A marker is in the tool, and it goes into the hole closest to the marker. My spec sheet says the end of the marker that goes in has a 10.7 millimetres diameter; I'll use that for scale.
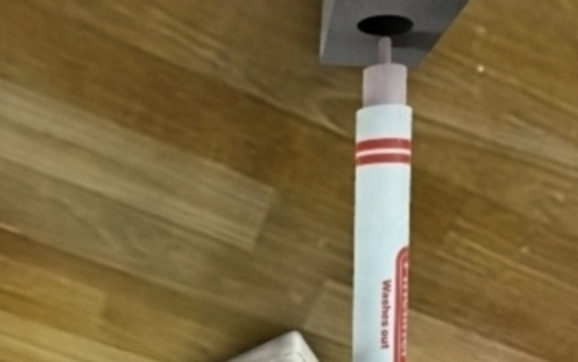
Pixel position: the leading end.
(385, 36)
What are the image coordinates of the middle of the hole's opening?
(385, 25)
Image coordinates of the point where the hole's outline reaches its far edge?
(384, 35)
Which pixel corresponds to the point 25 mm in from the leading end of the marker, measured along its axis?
(383, 141)
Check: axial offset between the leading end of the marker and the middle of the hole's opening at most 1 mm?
yes
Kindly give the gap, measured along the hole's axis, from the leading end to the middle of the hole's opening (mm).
0
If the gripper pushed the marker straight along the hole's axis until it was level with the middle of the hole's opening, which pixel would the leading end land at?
(385, 36)
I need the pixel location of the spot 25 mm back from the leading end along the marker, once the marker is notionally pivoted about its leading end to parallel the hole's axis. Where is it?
(377, 141)
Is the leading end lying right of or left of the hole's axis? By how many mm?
0 mm
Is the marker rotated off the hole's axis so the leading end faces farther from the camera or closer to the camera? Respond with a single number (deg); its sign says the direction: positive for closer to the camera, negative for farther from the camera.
1
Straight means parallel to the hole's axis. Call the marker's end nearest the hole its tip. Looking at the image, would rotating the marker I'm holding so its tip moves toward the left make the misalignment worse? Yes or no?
Yes
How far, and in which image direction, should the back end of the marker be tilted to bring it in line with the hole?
4° to the left
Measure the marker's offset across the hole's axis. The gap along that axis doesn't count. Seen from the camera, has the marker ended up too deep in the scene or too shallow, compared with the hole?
Too deep
